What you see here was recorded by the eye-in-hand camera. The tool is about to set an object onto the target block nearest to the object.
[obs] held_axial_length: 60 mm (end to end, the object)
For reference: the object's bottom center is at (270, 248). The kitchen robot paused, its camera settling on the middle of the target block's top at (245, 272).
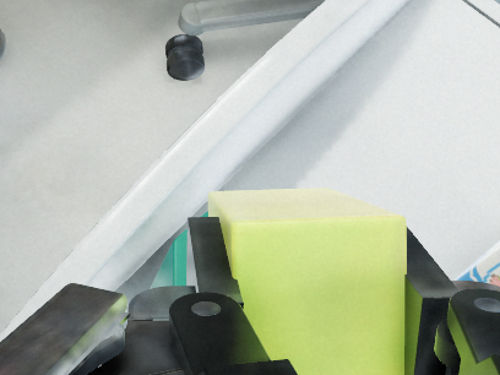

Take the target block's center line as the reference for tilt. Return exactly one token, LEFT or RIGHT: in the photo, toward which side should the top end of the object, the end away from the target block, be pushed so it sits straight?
RIGHT

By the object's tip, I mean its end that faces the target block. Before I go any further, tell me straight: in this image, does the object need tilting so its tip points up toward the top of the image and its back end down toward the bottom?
No

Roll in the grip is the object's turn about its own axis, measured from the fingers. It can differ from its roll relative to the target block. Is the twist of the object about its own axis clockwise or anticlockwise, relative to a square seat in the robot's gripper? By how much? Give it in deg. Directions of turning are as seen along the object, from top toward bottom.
Anticlockwise, 1.1 degrees
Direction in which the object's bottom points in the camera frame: [0.03, -0.07, 1.00]
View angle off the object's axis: 12.0 degrees
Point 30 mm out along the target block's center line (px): (281, 223)
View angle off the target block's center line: 27.6 degrees
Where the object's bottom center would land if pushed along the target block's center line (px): (251, 272)
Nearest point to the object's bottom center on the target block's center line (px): (263, 248)
